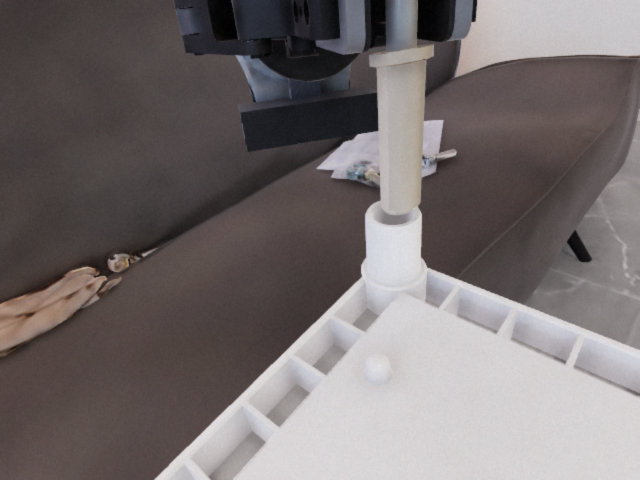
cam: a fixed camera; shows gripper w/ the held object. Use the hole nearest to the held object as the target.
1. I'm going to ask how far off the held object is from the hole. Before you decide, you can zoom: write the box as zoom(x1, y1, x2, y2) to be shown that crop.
zoom(290, 60, 490, 260)
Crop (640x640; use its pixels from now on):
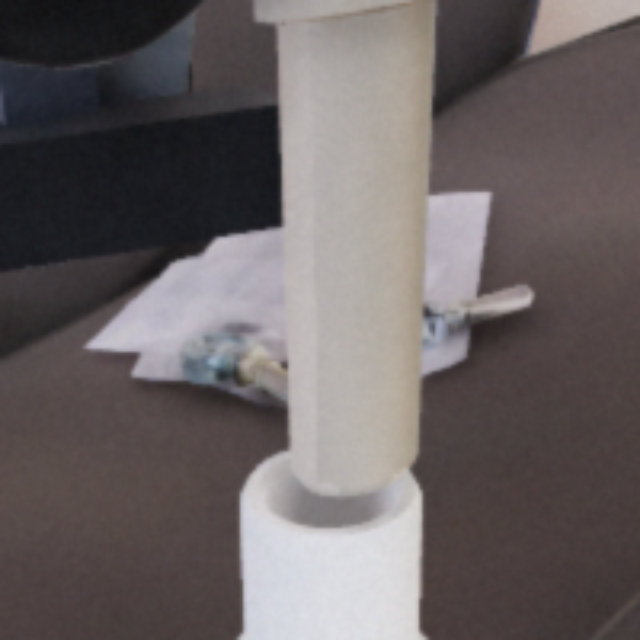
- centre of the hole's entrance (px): (329, 487)
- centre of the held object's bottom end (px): (353, 478)
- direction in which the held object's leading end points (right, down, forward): [0.13, 0.86, 0.49]
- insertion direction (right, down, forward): [0.11, 0.80, 0.60]
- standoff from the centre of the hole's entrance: 3.0 mm
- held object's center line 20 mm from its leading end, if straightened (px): (354, 310)
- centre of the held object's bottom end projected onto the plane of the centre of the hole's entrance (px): (353, 501)
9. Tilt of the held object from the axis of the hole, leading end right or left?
right
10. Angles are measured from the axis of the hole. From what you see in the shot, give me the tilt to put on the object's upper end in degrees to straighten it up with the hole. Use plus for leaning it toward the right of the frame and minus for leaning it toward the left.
2°
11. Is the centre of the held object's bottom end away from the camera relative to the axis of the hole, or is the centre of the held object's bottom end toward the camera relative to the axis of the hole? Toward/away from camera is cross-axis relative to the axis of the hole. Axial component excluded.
toward
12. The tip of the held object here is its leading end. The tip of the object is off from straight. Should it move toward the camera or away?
away
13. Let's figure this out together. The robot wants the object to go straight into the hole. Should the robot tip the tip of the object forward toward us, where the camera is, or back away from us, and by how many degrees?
Back away from us, 7 degrees.
